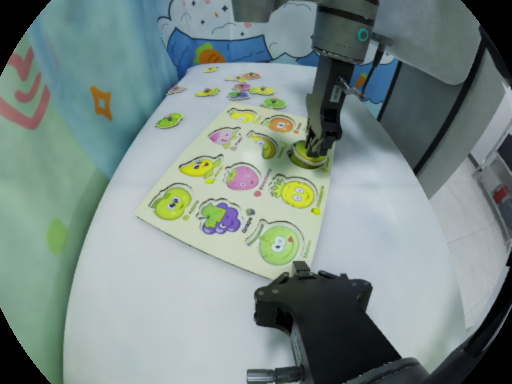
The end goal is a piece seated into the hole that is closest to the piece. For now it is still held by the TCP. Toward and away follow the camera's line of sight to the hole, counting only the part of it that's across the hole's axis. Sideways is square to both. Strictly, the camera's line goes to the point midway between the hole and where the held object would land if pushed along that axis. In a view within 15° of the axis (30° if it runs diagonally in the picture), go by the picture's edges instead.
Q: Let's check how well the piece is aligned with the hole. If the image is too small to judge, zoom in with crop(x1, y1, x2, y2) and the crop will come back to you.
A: crop(260, 110, 360, 210)
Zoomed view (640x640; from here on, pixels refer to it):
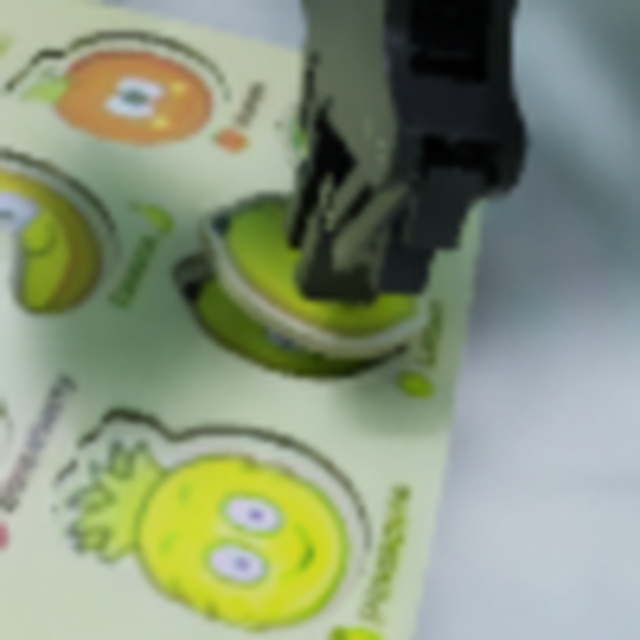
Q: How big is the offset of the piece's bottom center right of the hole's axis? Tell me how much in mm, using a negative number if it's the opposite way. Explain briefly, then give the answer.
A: Bottom at (313, 277), hole at (293, 301)
Gap along the axis ≈ 8.1 mm
Pushed straight in, it lands at (306, 302)
Its miss has a component of 12.9 px right
Scale that way ≈ 4.21 px/mm
Offset = 12.9 / 4.21 = 3.1 mm
Final answer: 3.1
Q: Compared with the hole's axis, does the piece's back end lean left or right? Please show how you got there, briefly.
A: Bottom at (313, 277)
10 mm back along its center line: (329, 247)
If it were straight, that would be at (322, 244)
The difference has a component of 7.5 px right
At about 4.39 px/mm, that's 7.5 / 4.39 = 1.7 mm
Its back end leans asin(1.7 / 10) = 10° that way, so its bottom points left
Final answer: Right
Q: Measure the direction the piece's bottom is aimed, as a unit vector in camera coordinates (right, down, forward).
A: [-0.17, 0.55, 0.82]
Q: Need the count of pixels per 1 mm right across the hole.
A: 4.2
